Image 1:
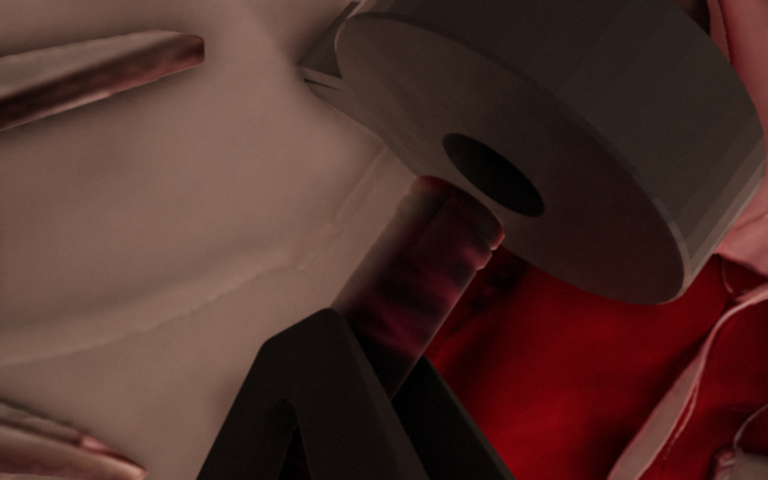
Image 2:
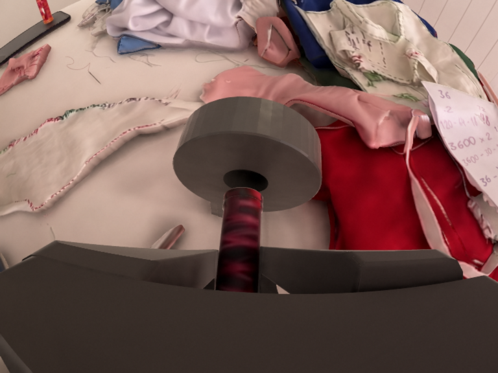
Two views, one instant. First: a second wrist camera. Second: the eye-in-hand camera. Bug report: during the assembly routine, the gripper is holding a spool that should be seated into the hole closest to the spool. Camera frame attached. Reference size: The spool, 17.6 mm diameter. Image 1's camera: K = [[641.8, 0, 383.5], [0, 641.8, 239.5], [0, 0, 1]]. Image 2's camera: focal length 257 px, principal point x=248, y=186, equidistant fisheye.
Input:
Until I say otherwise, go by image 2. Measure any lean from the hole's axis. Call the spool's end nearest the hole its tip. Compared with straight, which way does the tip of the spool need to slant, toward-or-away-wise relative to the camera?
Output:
Toward the camera

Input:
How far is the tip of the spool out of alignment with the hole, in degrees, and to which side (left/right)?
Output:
4 degrees, left

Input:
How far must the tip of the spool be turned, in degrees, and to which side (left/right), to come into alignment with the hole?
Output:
4 degrees, right

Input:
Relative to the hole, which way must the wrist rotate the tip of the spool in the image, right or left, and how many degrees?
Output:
Right, 4 degrees

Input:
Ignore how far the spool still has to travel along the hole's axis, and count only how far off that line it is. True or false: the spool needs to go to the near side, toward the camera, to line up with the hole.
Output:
True

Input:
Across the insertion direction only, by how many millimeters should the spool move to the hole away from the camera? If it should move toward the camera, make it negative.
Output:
-2 mm
